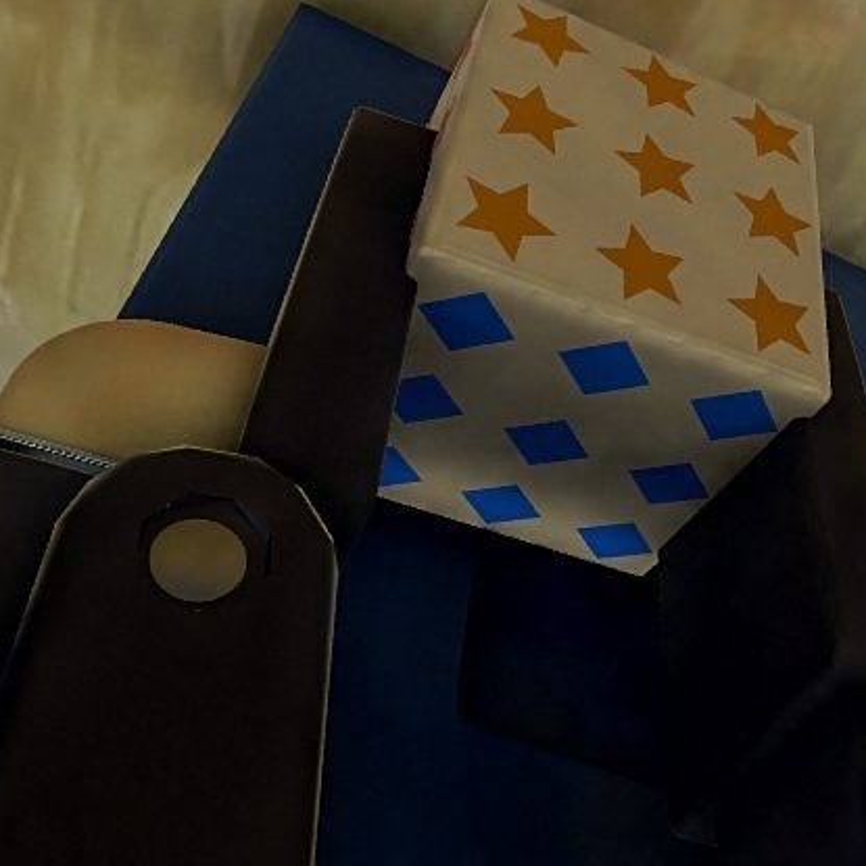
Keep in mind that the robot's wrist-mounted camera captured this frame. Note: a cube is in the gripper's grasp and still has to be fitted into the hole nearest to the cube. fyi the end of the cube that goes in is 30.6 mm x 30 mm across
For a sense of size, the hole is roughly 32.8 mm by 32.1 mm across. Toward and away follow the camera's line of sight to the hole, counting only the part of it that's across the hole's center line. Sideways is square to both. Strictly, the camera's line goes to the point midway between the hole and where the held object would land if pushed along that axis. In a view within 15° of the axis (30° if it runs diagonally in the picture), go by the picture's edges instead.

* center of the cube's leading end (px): (501, 387)
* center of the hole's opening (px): (638, 606)
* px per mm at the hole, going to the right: 11.2
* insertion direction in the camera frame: [-0.47, 0.71, 0.52]
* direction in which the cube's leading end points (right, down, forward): [-0.42, 0.63, 0.65]
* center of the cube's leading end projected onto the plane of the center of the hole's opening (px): (461, 445)
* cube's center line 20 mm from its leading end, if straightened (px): (607, 235)
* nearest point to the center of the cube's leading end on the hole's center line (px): (688, 552)

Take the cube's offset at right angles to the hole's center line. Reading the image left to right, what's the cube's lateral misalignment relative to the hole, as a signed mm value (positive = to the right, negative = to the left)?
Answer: -22.0 mm

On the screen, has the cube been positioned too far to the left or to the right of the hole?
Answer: It has been positioned too far to the left.

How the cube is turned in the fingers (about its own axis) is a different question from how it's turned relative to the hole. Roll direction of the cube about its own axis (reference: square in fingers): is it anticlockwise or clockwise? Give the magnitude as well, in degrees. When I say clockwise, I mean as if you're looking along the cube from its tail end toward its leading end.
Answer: 0°

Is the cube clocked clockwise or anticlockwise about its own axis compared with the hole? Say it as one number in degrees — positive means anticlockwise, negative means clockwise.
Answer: +1

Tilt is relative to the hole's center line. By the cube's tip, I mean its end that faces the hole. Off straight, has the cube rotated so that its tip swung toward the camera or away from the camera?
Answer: Away from the camera

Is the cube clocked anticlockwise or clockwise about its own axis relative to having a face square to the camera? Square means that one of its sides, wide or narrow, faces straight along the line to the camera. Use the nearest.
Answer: anticlockwise
